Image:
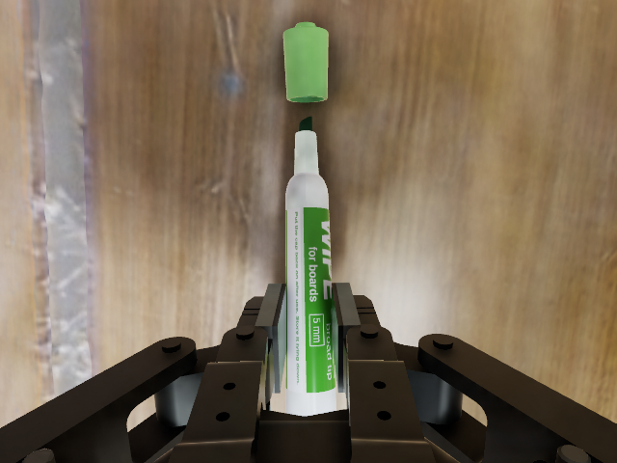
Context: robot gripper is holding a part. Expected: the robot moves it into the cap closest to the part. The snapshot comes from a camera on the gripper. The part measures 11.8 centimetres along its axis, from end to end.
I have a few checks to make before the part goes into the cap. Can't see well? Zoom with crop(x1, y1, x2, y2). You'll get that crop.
crop(260, 70, 380, 190)
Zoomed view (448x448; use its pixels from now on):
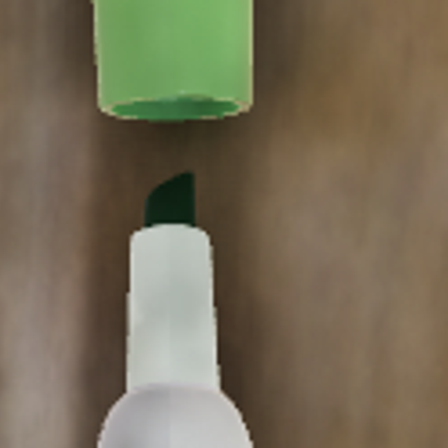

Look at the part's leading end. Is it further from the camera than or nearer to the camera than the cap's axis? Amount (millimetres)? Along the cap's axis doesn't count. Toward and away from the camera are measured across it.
Hard to tell from this view: probably between 8 mm nearer and 2 mm further. I'd look again from closer, or from another side.

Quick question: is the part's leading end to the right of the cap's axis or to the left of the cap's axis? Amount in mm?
0 mm

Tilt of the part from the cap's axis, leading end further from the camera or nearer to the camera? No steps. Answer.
further

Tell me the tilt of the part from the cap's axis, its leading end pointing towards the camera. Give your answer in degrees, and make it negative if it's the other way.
-14

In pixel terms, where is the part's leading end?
[177, 172]

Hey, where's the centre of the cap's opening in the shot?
[175, 108]

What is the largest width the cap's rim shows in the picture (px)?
131 px

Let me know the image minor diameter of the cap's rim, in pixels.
21 px

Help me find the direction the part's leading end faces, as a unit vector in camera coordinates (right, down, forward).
[-0.02, -0.99, 0.10]

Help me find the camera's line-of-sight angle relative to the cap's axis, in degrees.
81°

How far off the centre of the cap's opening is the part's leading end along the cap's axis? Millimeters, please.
7 mm

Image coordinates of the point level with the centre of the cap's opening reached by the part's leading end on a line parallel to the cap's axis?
[176, 106]

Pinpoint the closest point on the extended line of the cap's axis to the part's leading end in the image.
[177, 174]
